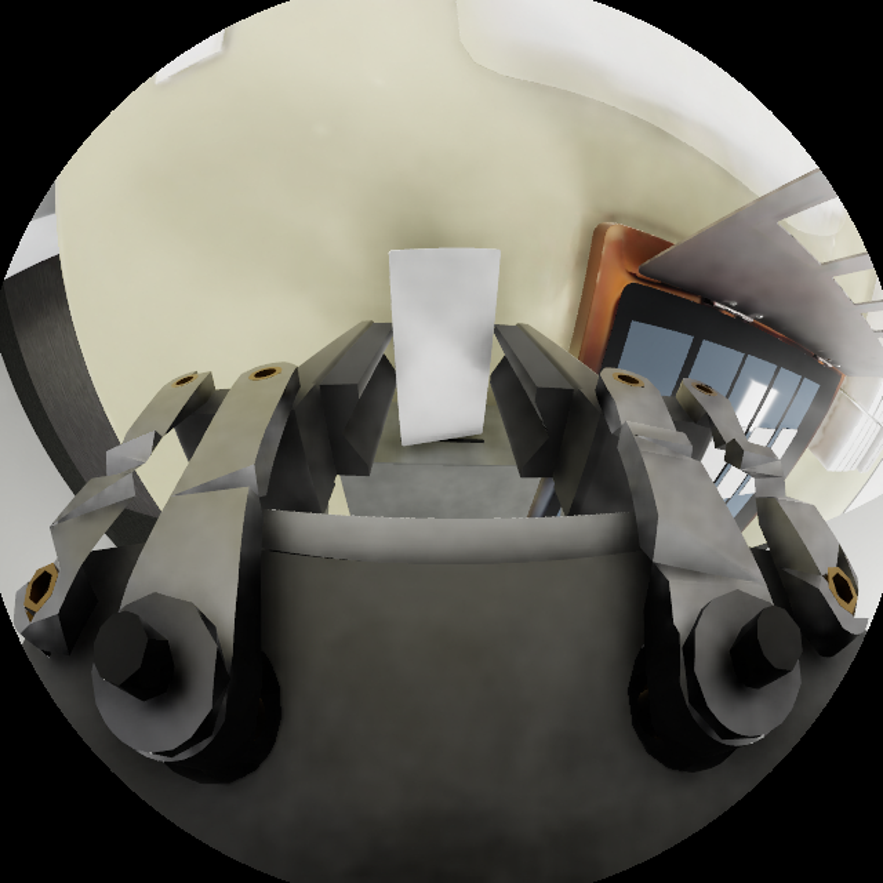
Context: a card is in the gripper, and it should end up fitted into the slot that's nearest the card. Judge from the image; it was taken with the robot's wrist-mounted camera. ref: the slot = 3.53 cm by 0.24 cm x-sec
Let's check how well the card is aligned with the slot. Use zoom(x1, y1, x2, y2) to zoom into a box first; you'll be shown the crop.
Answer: zoom(240, 200, 560, 520)
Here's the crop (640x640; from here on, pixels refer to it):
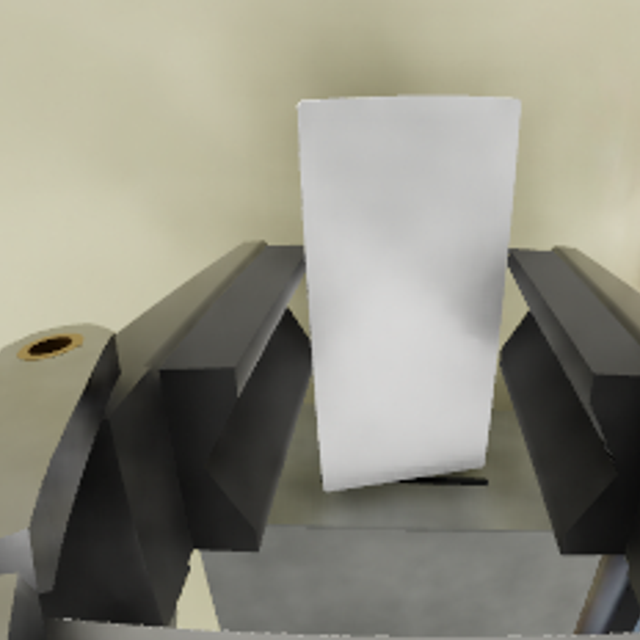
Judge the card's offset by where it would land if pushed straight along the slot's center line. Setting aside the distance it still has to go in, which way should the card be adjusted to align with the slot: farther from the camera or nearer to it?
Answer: Farther
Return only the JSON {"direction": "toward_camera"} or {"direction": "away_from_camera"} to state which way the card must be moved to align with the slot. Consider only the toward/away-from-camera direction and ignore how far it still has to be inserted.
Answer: {"direction": "away_from_camera"}
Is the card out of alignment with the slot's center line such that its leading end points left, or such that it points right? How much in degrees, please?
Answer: 1 deg right
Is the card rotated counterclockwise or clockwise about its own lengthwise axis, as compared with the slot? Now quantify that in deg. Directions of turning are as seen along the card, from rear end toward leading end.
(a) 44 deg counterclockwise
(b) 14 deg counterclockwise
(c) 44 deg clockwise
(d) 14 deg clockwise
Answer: b
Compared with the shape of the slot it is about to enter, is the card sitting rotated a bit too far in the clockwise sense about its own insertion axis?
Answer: No
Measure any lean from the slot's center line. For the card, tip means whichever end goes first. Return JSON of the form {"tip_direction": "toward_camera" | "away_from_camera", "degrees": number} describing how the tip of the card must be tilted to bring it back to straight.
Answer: {"tip_direction": "toward_camera", "degrees": 2}
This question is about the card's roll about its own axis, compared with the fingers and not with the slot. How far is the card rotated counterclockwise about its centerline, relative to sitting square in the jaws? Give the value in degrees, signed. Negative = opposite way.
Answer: 14
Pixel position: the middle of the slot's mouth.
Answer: [404, 480]
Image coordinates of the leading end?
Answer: [405, 477]
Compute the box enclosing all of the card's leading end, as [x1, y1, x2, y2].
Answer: [323, 463, 484, 492]
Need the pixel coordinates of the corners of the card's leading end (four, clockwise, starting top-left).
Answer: [323, 488], [482, 463], [484, 467], [324, 492]
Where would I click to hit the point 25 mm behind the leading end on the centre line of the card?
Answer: [407, 373]
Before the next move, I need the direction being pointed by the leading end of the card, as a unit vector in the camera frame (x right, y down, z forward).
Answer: [-0.01, 0.75, 0.66]
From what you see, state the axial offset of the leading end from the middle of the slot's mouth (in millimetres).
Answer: 1.9
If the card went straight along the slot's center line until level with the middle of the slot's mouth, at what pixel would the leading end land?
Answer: [405, 484]
